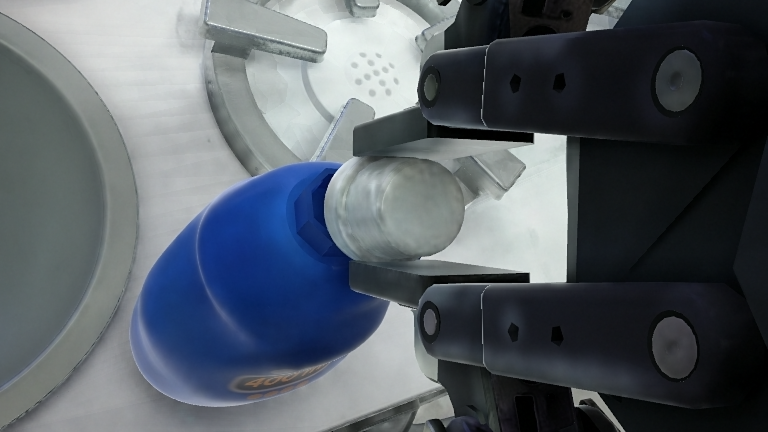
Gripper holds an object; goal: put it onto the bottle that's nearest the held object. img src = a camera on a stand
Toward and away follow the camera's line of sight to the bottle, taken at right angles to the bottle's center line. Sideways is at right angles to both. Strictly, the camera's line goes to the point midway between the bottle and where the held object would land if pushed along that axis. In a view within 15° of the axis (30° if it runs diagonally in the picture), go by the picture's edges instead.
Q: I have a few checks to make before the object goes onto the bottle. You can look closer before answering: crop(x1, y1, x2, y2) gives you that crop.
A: crop(270, 70, 520, 320)
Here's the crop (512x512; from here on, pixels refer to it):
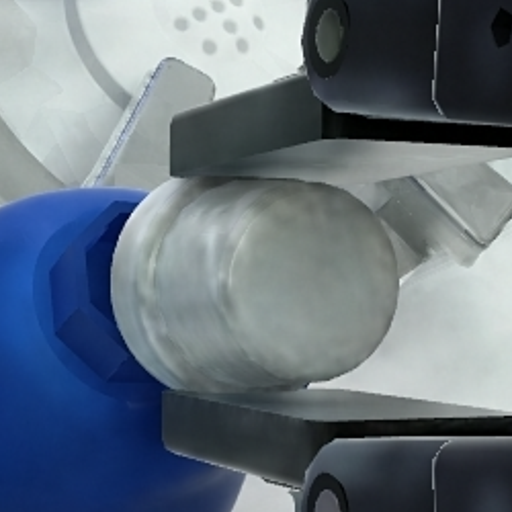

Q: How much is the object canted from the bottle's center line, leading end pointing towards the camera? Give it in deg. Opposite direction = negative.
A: -16

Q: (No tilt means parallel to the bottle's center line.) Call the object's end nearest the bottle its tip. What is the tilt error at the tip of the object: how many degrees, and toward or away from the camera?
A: 16° away from the camera
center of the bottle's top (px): (154, 278)
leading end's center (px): (217, 284)
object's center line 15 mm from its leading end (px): (277, 281)
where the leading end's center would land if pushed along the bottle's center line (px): (195, 305)
